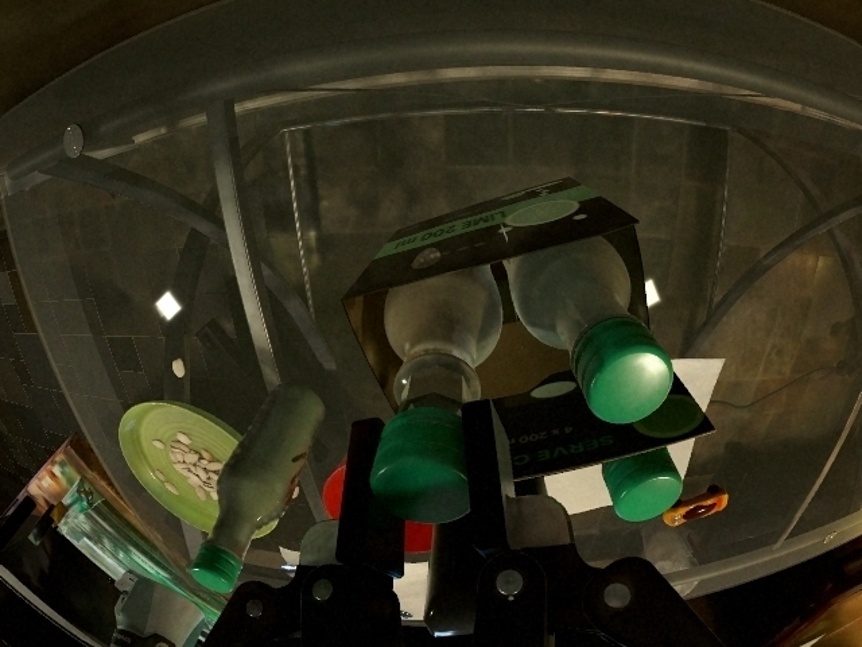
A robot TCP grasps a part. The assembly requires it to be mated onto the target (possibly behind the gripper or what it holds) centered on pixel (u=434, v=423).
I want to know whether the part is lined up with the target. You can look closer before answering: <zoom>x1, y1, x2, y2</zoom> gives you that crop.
<zoom>360, 360, 510, 510</zoom>
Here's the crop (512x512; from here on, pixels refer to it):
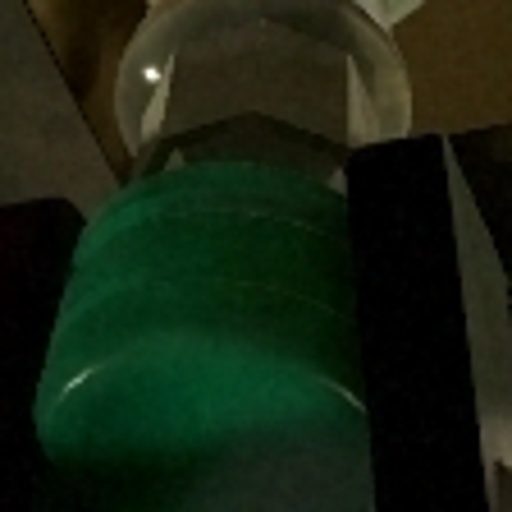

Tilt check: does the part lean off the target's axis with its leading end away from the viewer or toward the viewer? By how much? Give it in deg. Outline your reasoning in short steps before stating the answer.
If it were straight, the part would be seen about 42° from end-on
It's seen about 45° from end-on
Its rear end leans 45 - 42 = 3° away from the viewer, so its leading end points toward the viewer
Answer: Toward, 3°
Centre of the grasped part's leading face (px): x=241, y=290
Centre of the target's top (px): x=253, y=216
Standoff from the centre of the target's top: 8.5 mm
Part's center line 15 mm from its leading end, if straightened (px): x=226, y=439
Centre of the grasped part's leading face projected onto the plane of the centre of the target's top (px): x=247, y=218
